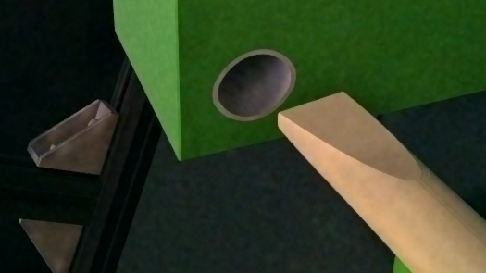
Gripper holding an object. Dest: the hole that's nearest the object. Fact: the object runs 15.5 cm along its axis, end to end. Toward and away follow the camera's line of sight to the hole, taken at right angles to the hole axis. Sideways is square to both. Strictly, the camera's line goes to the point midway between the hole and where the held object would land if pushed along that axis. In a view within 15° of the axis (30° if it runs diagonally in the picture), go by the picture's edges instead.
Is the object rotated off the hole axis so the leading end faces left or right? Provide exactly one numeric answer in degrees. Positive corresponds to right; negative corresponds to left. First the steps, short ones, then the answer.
Leading end at [309, 107]
30 mm back along its center line: [415, 213]
If it were straight, that would be at [397, 222]
The difference has a component of 20.4 px right
At about 6.95 px/mm, that's 20.4 / 6.95 = 2.9 mm
Its back end leans asin(2.9 / 30) = 6° that way, so its leading end points left
=> -6

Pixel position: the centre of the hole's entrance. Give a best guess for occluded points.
[255, 85]

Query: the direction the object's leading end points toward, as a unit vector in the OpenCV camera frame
[-0.49, -0.42, 0.76]

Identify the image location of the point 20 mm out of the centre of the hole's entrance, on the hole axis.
[299, 150]

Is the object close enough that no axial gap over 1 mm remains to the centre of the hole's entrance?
no

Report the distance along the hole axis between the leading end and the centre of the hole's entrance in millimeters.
13.3 mm

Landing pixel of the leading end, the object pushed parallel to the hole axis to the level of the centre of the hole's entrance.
[279, 68]
